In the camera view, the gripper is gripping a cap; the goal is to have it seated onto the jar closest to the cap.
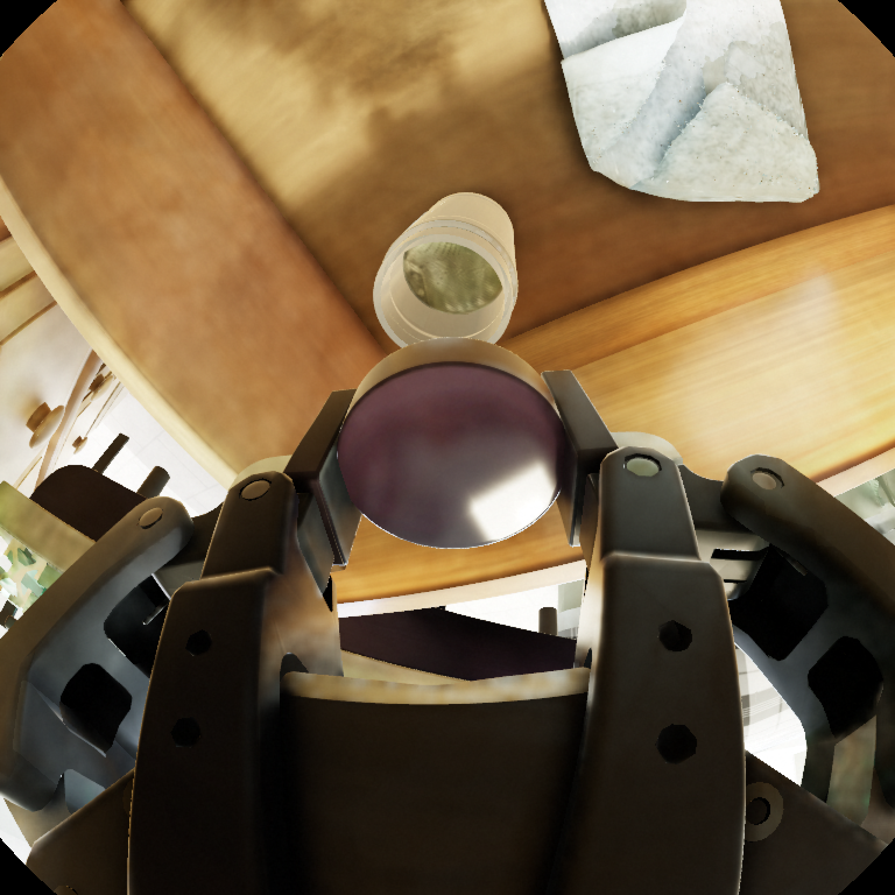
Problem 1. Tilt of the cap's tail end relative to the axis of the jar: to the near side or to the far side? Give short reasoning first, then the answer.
If it were straight, the cap would be seen about 41° from end-on
It's seen about 34° from end-on
Its tail end leans 41 - 34 = 7° to the near side, so its leading end points to the far side
Answer: Near side

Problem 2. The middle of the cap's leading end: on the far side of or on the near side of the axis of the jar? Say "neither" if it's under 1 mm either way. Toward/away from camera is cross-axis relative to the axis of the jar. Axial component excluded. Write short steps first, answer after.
Leading end at [453, 436], jar at [441, 302]
Gap along the axis ≈ 40.0 mm
Pushed straight on, it lands at [467, 346]
Its miss has a component of 36.6 px to the far side
Scale that way ≈ 3.19 px/mm
Offset = 36.6 / 3.19 = 11.5 mm
Answer: Far side

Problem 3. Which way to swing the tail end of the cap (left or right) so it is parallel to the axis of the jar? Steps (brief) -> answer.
Leading end at [453, 436]
10 mm back along its center line: [452, 466]
If it were straight, that would be at [447, 471]
The difference has a component of 3.8 px right
At about 5.27 px/mm, that's 3.8 / 5.27 = 0.7 mm
Its tail end leans asin(0.7 / 10) = 4° that way, so its leading end points left
Answer: Left
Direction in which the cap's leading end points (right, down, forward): [0.02, -0.58, 0.81]
